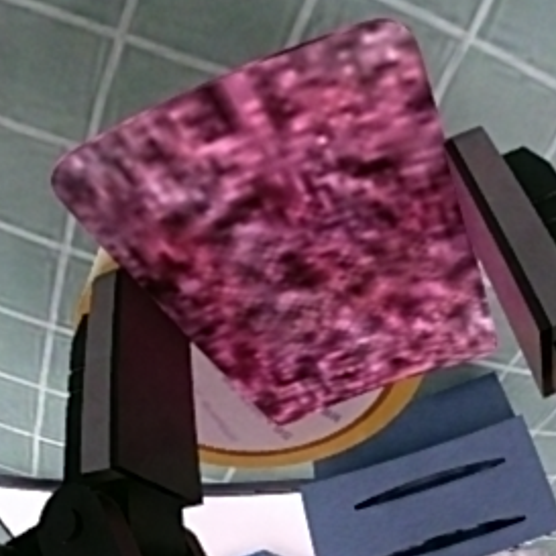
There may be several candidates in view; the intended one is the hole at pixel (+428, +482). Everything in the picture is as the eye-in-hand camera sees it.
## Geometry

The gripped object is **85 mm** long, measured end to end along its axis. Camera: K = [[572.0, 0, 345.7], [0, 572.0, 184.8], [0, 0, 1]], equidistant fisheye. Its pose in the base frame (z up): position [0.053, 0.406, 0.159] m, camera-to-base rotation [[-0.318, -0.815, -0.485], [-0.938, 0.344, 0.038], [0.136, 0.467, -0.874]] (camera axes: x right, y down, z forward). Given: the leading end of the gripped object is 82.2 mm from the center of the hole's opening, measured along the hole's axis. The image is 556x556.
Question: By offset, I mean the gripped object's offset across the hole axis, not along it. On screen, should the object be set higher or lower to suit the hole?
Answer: lower
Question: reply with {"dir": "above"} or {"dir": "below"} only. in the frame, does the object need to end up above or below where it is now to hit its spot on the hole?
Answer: {"dir": "below"}
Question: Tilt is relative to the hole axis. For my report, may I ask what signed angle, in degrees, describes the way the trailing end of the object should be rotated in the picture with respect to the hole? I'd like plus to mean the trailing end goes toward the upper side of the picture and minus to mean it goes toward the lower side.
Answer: -9°
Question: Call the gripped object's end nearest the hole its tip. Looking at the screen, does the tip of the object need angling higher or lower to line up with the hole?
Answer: Higher
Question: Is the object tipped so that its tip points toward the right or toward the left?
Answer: Its tip points toward the right.
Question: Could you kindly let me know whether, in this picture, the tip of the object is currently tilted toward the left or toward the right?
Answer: The tip is tilted toward the right.
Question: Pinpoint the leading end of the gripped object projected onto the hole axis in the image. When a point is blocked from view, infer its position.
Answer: (383, 433)
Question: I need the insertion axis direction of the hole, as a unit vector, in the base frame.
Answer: [-0.94, 0.00, -0.35]
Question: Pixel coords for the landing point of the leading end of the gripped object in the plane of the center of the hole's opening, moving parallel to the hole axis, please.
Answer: (429, 453)
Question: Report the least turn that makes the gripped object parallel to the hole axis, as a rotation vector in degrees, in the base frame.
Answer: [1, -9, -2]
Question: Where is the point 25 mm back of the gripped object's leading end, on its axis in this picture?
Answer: (352, 334)
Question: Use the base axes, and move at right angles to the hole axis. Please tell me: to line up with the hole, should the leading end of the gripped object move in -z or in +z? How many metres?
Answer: 0.0097 m +z
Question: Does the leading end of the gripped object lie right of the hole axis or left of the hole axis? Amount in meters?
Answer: 0.0008 m right
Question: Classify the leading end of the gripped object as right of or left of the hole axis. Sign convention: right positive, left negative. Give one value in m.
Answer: 0.0008
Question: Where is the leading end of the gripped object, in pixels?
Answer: (386, 388)
